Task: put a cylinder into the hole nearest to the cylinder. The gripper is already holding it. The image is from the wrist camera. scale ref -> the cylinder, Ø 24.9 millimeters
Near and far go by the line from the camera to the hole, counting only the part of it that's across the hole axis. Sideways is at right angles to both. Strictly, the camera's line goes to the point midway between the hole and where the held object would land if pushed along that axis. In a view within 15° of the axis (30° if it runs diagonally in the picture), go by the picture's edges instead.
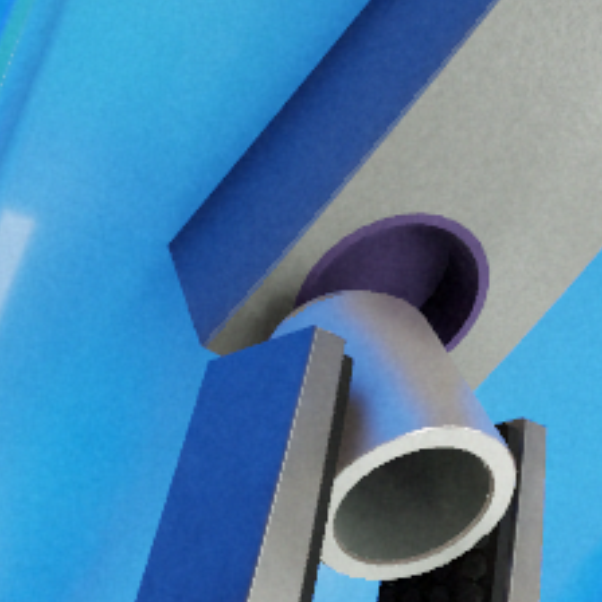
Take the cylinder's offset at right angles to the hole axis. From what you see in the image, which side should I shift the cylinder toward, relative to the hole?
The right
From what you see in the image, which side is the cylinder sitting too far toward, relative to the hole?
The left
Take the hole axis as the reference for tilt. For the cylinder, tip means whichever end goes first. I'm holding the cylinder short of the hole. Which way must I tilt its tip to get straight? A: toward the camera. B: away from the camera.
A
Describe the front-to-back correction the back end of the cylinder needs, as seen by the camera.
Leaning away from the camera
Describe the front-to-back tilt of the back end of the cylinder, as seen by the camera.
Leaning toward the camera
